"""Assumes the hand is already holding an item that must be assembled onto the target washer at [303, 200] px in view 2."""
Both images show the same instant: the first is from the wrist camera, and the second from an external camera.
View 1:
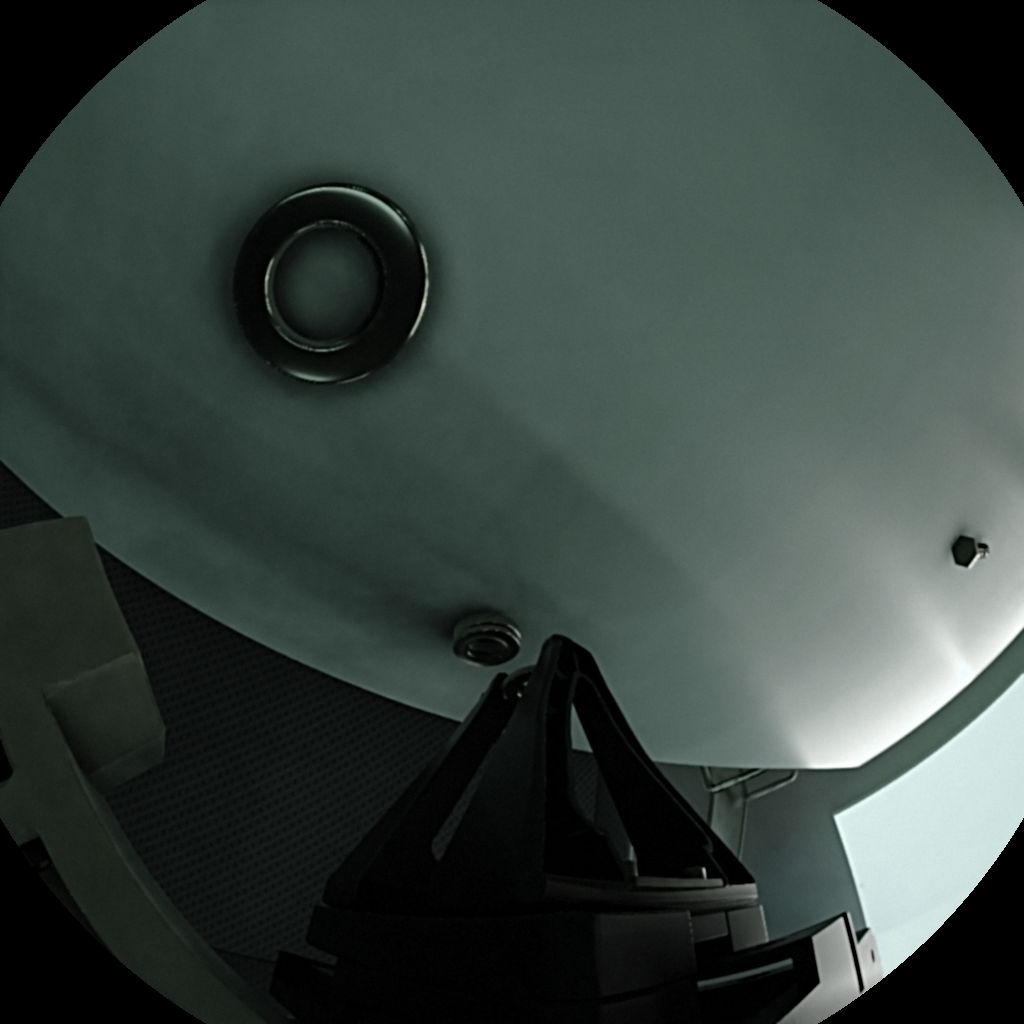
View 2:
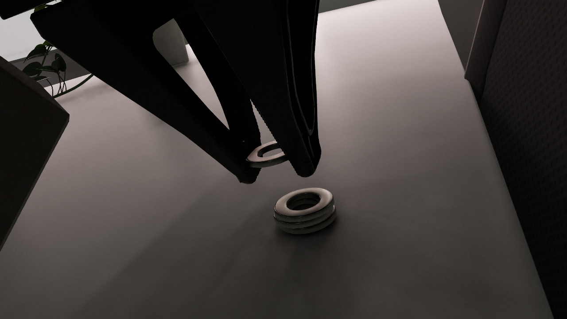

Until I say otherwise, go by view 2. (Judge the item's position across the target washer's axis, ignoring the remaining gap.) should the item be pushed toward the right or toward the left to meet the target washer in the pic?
toward the right

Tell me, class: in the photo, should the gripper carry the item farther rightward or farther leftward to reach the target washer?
It should carry it farther rightward.

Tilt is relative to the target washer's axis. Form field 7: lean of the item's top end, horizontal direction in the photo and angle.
Left, 3°

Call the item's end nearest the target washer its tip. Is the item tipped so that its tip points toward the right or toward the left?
Its tip points toward the right.

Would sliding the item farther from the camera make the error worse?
Yes

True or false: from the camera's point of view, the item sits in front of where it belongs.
False

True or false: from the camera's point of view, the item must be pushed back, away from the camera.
False
